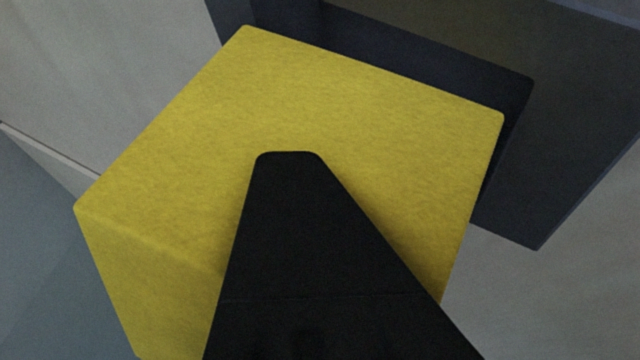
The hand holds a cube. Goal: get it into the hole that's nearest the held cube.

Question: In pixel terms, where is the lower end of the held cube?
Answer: (351, 160)

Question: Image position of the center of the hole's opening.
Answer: (378, 107)

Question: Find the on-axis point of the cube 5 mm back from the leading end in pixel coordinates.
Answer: (344, 173)

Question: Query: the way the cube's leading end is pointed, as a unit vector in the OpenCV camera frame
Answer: [0.40, -0.68, 0.61]

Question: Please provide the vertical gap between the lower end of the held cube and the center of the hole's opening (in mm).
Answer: 14.2

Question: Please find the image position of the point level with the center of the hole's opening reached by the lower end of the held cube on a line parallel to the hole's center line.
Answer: (376, 115)

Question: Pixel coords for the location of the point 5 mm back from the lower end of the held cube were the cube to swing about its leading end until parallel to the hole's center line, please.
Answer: (343, 176)

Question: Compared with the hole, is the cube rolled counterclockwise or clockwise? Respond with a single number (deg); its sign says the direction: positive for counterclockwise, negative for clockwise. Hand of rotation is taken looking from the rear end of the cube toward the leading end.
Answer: -2

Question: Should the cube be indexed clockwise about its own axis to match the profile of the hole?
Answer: no

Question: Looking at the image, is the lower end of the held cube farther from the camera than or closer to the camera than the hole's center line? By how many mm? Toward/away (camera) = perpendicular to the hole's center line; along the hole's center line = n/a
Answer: 4.6 mm farther

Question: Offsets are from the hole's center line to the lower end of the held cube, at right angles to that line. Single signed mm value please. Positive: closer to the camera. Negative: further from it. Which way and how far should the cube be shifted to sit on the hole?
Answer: 4.6

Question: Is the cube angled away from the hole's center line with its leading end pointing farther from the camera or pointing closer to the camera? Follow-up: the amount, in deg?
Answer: 19° farther

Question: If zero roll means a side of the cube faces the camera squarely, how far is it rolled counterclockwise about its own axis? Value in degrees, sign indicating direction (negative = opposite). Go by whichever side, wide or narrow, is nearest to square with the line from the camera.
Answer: 12

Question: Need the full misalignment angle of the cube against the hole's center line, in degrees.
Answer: 19
